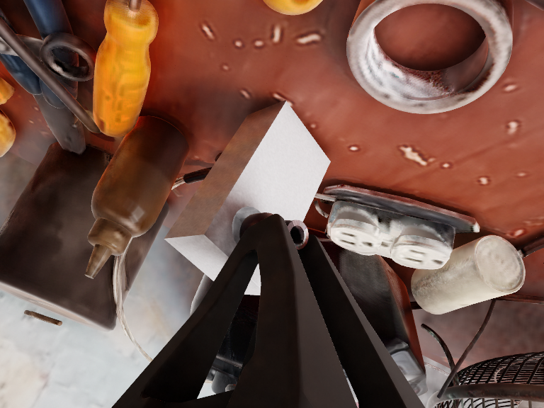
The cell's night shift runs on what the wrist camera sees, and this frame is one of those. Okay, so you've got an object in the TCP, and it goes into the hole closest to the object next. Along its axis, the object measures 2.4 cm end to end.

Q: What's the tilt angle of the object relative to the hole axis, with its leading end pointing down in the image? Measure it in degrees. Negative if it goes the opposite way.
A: -4
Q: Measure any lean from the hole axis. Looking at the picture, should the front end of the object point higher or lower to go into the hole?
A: lower
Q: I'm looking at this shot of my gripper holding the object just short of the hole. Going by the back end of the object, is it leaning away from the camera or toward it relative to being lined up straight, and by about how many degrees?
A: Toward the camera, 7°
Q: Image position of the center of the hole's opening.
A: (251, 230)
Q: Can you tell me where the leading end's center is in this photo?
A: (255, 234)
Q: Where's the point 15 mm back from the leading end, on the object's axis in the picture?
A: (280, 235)
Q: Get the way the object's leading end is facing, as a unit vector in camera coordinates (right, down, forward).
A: [-0.62, 0.04, 0.79]
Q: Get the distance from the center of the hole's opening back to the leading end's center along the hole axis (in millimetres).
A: 2
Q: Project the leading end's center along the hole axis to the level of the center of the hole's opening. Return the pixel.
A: (252, 235)
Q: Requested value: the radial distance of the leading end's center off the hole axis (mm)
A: 2
